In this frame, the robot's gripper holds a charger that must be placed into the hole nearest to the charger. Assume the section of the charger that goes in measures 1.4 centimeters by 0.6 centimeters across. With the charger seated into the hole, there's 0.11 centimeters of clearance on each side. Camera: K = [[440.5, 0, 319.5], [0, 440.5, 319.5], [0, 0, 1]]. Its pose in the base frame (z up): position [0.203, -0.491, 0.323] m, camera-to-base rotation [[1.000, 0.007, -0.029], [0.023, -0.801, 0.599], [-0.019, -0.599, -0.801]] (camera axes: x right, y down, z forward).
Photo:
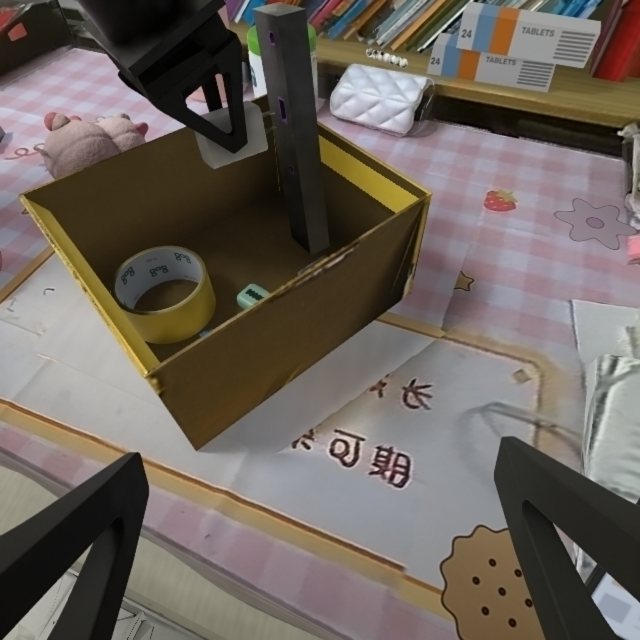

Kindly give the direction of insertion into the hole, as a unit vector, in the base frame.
[0.83, 0.56, 0.00]
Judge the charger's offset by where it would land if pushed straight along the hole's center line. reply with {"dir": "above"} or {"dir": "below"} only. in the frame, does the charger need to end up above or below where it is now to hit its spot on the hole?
{"dir": "above"}
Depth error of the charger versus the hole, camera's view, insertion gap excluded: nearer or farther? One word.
farther
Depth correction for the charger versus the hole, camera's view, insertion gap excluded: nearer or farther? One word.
nearer
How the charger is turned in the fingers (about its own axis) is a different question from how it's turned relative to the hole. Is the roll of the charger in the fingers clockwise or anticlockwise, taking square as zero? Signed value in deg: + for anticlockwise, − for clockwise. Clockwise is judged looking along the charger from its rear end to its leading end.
6
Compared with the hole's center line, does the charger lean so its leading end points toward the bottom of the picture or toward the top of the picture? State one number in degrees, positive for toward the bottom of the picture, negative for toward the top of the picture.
0
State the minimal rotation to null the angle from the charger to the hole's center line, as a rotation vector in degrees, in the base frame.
[0, -1, -1]
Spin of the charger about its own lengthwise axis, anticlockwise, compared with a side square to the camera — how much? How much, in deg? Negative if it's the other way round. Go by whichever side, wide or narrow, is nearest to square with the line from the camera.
-20
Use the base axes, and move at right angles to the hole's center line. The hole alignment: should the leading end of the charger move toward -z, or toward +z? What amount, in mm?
8 mm +z
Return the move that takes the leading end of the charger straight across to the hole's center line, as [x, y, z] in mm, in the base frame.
[3.4, -5.0, 8.5]
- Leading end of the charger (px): (274, 119)
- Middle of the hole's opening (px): (283, 110)
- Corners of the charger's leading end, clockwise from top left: (271, 109), (275, 111), (278, 129), (274, 127)
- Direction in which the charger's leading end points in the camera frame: [0.84, -0.44, 0.33]
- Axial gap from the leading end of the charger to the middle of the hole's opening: 5 mm
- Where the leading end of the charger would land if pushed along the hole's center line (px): (280, 117)
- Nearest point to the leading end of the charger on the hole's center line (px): (277, 112)
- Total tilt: 1°
